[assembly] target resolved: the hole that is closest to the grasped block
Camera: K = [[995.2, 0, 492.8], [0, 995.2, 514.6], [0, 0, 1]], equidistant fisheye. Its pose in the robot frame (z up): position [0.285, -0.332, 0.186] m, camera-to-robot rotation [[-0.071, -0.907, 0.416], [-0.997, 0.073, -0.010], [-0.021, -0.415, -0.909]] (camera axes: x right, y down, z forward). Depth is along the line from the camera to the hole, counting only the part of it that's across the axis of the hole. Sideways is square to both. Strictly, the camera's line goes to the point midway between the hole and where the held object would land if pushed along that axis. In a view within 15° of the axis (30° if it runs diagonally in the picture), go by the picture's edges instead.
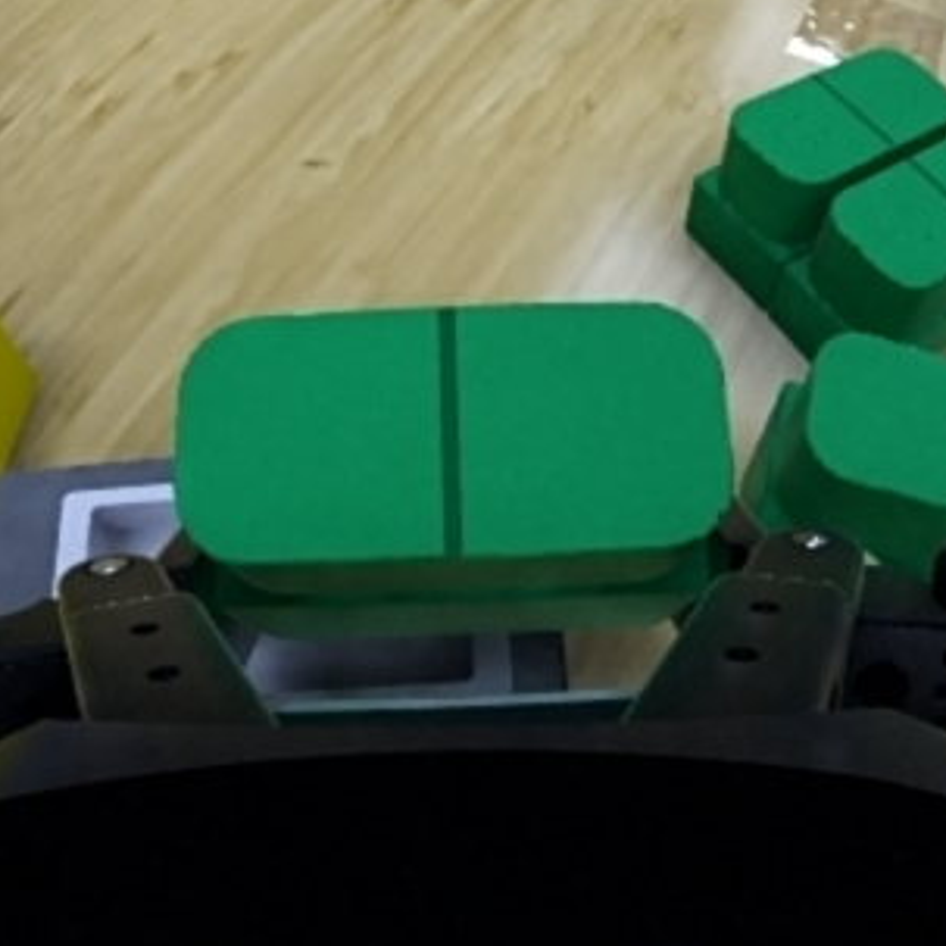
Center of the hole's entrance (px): (266, 588)
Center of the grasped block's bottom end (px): (464, 538)
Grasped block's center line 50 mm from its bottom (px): (452, 449)
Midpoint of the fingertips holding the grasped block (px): (460, 541)
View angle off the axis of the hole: 25°
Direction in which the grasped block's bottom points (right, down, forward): [0.00, 0.22, 0.98]
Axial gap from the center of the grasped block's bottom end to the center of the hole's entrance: 6.4 mm
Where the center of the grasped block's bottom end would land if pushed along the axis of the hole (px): (465, 553)
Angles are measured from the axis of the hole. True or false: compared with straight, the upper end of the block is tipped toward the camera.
True
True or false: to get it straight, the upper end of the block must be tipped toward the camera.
False
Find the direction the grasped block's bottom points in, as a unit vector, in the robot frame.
[0.20, 0.01, -0.98]
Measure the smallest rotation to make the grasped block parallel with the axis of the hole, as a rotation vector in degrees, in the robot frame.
[-1, 12, 0]
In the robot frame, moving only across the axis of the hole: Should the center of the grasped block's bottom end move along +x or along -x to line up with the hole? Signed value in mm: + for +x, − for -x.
-3.9
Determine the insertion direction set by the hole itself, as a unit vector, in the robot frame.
[0.00, 0.00, -1.00]
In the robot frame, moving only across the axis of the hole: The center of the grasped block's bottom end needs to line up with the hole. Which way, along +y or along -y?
+y
